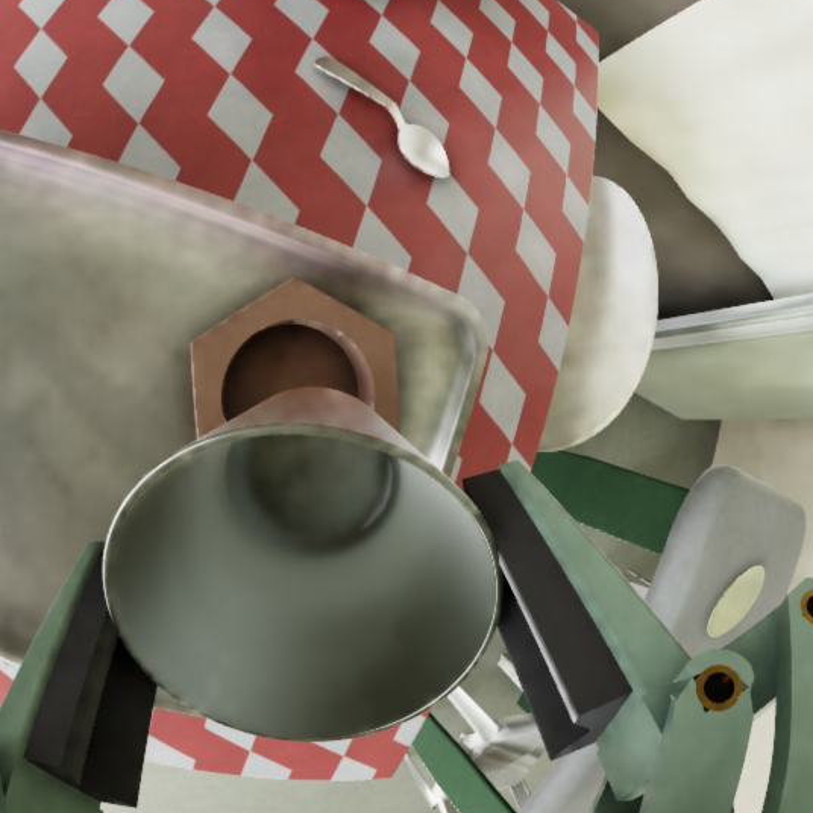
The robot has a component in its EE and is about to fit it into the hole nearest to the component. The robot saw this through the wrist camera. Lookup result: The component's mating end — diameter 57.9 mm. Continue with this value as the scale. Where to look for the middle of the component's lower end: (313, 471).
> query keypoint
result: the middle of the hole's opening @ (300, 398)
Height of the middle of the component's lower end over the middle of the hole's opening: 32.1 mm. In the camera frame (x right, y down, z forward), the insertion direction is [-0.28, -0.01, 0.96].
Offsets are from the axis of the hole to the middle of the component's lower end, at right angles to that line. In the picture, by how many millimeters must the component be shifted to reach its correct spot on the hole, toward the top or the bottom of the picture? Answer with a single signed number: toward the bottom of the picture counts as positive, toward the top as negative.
-20.7 mm
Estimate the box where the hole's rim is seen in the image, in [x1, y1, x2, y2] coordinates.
[221, 319, 374, 474]
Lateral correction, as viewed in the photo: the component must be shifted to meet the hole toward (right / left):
Right
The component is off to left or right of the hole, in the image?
Left
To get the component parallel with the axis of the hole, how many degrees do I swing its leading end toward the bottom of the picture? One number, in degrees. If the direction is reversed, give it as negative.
6
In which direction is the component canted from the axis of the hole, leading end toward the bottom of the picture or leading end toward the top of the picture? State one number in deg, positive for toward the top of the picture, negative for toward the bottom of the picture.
6
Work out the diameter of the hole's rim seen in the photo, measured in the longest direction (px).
156 px
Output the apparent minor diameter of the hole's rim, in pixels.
152 px
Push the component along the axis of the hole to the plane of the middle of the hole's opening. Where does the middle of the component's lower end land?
(294, 452)
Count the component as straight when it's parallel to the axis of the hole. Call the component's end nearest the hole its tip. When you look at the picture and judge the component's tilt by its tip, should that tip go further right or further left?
The tip should go further left.
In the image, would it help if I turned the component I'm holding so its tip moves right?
No
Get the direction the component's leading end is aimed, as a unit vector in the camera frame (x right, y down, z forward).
[-0.02, -0.12, 0.99]
